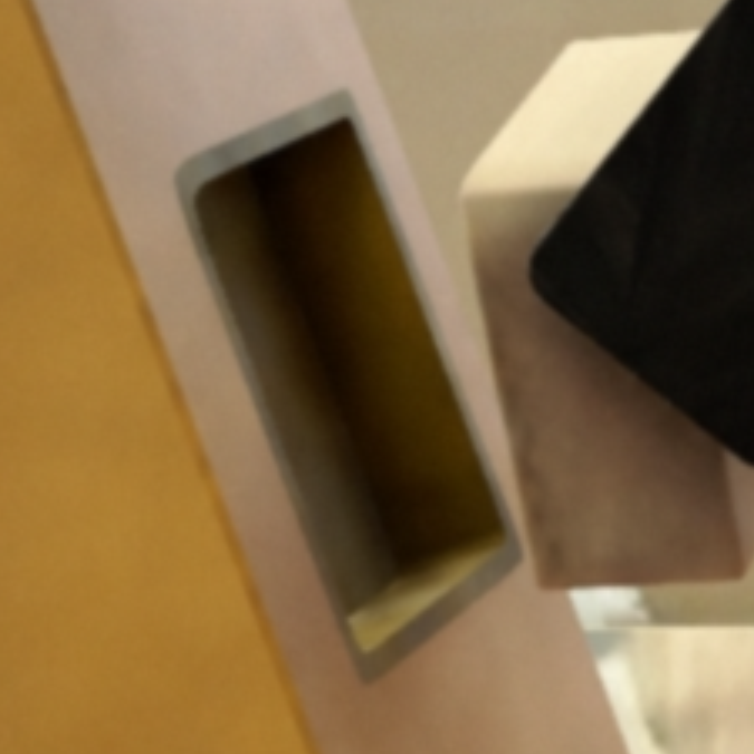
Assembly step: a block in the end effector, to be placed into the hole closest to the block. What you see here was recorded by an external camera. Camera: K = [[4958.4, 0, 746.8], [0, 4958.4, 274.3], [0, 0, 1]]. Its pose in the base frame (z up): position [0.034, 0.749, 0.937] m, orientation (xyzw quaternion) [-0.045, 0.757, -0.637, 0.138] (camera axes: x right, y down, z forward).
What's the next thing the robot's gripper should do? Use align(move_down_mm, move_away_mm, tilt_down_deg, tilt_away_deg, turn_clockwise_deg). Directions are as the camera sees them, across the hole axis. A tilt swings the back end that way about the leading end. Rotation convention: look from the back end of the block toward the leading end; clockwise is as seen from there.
align(-0.2, 0.2, -13, -1, 11)
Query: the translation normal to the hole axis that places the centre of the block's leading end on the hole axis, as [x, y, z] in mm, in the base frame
[0.0, -0.3, 0.2]
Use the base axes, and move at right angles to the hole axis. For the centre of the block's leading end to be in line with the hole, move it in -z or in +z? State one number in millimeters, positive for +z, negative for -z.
0.2
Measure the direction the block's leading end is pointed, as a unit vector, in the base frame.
[1.00, 0.00, 0.02]
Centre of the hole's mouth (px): (355,374)
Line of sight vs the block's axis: 72°
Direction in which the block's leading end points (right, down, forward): [-0.96, 0.08, 0.26]
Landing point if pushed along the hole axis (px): (355,378)
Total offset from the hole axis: 0.3 mm
